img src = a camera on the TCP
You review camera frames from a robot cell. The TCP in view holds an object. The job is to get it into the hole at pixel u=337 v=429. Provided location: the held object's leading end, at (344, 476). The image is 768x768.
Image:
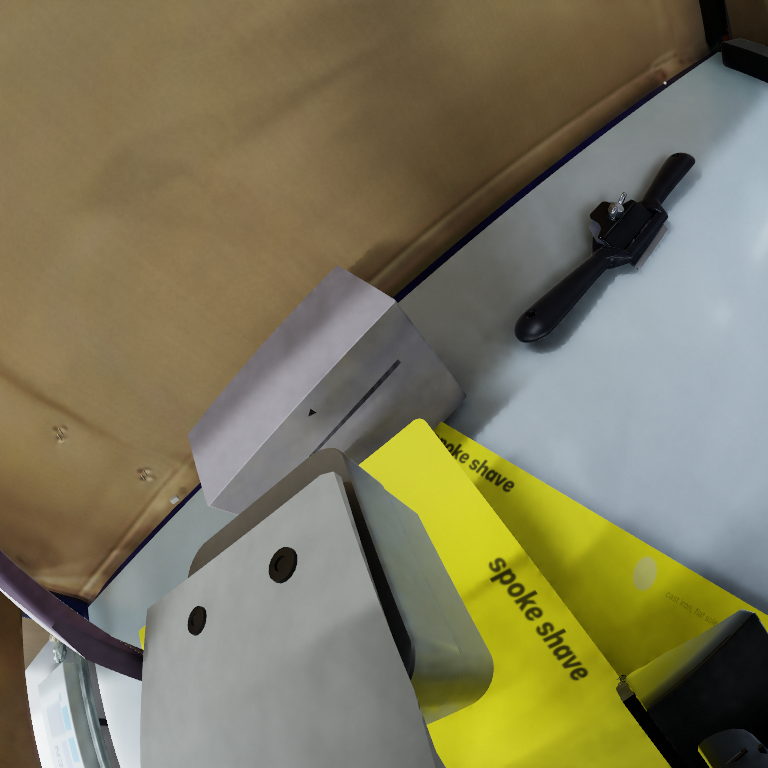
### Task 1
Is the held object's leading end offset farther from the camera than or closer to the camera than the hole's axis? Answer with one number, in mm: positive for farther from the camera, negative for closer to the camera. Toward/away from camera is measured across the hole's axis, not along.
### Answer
2.6

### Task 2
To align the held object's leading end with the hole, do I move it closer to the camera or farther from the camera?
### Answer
closer

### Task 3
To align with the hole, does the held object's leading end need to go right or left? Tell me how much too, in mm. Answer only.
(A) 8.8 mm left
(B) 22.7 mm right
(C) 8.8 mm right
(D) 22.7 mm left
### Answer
C

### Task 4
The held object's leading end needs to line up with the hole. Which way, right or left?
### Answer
right

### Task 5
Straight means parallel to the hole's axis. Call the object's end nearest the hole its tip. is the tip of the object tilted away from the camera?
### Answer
no

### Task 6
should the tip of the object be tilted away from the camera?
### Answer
yes
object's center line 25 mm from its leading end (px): (377, 530)
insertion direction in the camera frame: [-0.54, -0.51, 0.67]
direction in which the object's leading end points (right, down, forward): [-0.51, -0.68, 0.53]
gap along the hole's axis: 19.7 mm
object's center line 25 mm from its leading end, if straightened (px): (379, 523)
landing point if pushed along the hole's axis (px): (322, 444)
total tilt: 13 degrees
